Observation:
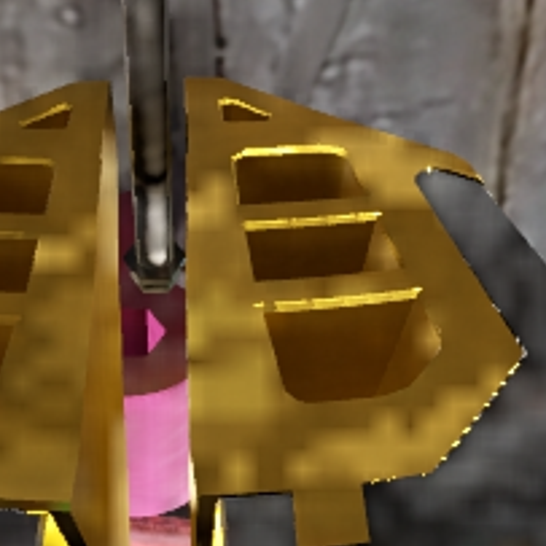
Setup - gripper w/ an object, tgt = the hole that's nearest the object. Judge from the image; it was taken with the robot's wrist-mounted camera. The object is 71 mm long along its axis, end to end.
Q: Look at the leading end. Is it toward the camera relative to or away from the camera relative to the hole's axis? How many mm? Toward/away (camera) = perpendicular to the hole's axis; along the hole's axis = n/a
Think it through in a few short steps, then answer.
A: Leading end at (155, 275), hole at (127, 331)
Gap along the axis ≈ 10.2 mm
Pushed straight in, it lands at (157, 323)
Its miss has a component of 6.9 px away from the camera
Scale that way ≈ 4.7 px/mm
Offset = 6.9 / 4.7 = 1.5 mm
=> Away, 1.5 mm
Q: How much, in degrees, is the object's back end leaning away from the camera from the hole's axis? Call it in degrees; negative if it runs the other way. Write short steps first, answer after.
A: If it were straight, the object would be seen about 47° from end-on
It's seen about 37° from end-on
Its back end leans 47 - 37 = 10° toward the camera, so its leading end points away from the camera
=> -10
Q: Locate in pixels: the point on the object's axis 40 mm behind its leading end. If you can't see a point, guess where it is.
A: (146, 56)
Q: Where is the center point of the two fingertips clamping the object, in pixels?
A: (149, 102)
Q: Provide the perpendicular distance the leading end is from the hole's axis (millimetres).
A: 4.7 mm
